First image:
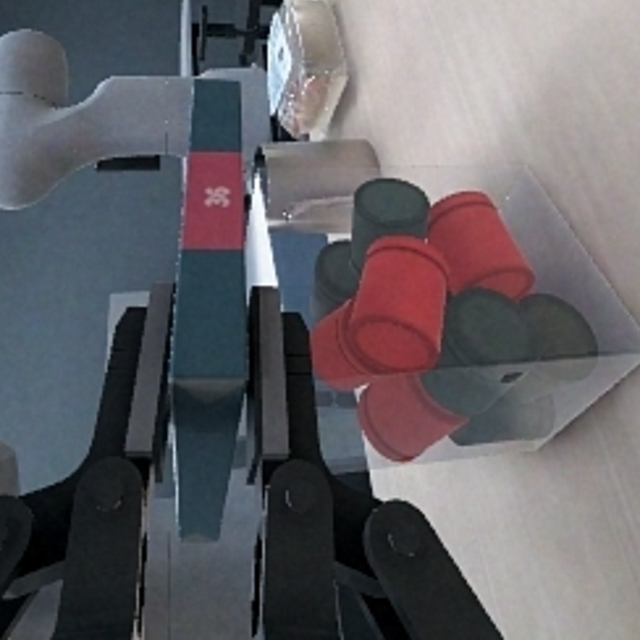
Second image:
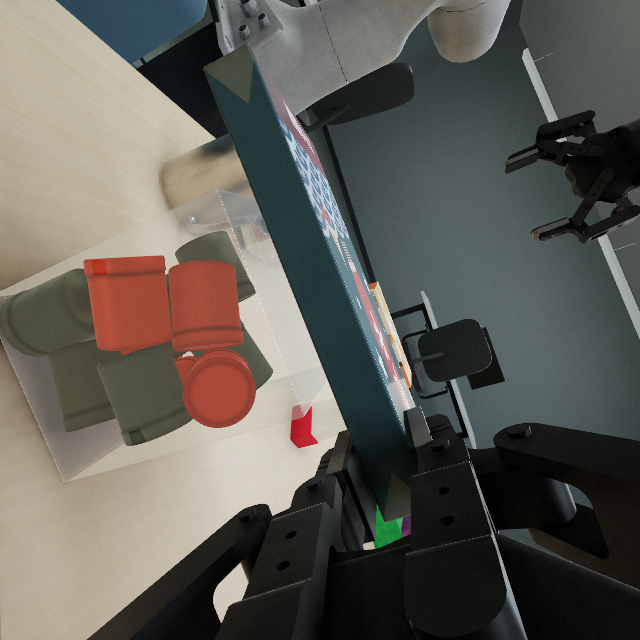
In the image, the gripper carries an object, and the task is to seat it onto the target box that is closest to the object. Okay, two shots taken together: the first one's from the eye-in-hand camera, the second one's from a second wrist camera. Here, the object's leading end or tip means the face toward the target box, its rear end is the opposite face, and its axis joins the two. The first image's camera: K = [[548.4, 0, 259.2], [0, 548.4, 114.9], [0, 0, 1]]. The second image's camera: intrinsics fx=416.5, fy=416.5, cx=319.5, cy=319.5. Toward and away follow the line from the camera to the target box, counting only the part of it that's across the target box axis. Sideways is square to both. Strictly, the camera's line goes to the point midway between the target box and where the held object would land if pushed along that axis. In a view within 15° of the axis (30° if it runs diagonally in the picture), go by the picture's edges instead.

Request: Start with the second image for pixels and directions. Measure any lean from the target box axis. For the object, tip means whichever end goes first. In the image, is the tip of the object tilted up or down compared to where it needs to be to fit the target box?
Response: down
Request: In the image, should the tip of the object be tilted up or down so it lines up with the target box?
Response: up
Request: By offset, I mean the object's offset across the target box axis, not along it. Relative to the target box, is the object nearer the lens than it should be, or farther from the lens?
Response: Nearer
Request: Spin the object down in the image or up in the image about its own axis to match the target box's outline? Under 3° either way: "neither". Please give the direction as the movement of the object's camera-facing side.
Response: neither
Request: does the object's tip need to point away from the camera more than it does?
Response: yes
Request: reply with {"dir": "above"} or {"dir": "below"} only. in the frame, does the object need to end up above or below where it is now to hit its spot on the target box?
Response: {"dir": "above"}
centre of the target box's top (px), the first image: [257, 322]
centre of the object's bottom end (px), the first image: [229, 326]
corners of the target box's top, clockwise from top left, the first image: [256, 166], [296, 382], [259, 485], [236, 289]
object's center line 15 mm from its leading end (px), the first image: [187, 326]
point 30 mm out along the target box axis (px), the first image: [176, 328]
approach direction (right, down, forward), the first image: [0.98, 0.00, 0.18]
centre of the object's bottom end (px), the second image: [322, 294]
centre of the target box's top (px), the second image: [296, 292]
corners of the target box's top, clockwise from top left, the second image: [215, 185], [290, 206], [346, 357], [304, 419]
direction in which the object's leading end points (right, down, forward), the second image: [-0.91, 0.35, 0.20]
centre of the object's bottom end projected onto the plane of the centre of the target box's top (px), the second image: [297, 303]
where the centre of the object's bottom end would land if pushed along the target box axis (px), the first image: [260, 324]
